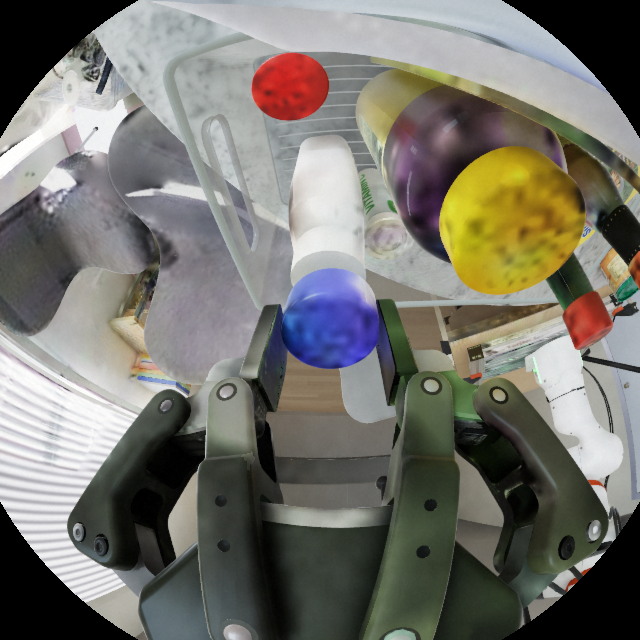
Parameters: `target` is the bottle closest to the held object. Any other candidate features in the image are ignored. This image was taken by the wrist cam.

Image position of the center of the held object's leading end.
(331, 309)
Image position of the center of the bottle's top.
(328, 279)
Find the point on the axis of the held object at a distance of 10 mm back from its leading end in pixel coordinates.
(331, 324)
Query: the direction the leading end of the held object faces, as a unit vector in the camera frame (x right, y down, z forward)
[0.05, -0.64, 0.77]
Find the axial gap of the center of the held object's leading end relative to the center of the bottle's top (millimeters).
16.3
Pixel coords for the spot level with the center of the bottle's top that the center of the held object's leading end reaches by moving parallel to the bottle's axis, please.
(330, 280)
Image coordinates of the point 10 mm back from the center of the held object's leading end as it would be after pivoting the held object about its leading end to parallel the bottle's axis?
(331, 329)
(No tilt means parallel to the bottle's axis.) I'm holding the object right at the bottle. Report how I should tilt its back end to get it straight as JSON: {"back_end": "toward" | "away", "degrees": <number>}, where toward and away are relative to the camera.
{"back_end": "away", "degrees": 18}
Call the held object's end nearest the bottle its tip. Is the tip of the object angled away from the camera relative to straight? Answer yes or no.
yes
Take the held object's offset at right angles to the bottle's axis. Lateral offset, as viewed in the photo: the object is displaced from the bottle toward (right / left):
Right
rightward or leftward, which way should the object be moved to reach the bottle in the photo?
leftward
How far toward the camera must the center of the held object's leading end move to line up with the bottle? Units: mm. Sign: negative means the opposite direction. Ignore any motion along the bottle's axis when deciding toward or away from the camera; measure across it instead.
0.4
